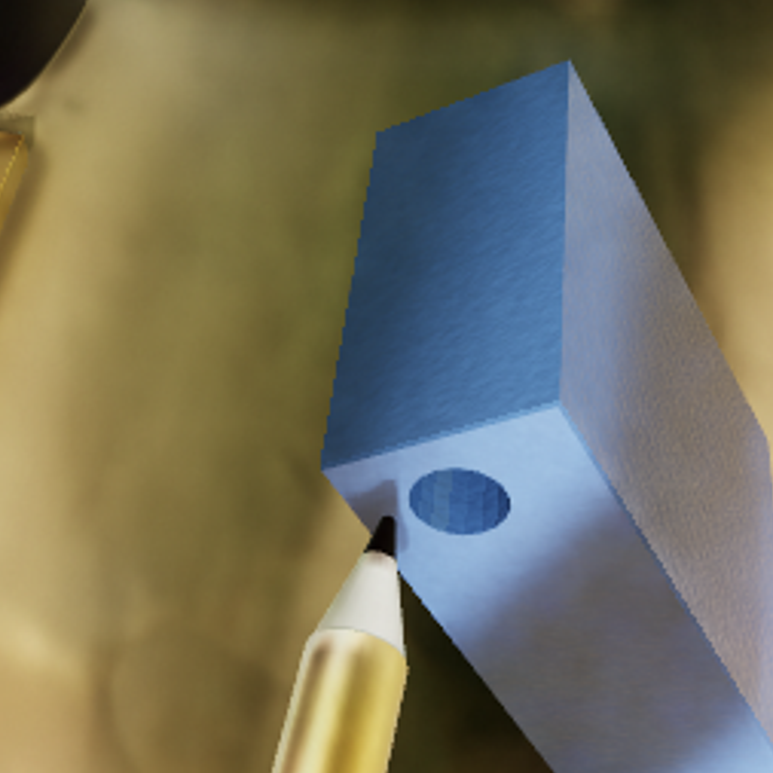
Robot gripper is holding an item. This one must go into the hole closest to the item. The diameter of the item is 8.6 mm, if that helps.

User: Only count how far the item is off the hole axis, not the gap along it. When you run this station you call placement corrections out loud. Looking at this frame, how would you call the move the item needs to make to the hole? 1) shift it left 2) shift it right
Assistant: 2
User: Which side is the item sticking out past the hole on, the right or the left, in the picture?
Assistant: left
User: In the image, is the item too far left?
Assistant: Yes
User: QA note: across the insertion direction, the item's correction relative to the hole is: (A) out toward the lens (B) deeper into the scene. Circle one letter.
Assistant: B
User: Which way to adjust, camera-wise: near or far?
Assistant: Far.
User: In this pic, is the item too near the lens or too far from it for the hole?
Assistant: Too near
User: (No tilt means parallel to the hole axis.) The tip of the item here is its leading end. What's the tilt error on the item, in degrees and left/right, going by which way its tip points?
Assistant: 5.1° right
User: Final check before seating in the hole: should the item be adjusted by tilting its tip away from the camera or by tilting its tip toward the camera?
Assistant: It should be adjusted by tilting its tip 4.8° away from the camera.
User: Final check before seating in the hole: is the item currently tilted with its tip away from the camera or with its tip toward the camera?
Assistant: It is tilted with its tip 4.8° toward the camera.
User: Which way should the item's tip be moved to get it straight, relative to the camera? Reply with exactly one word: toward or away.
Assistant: away
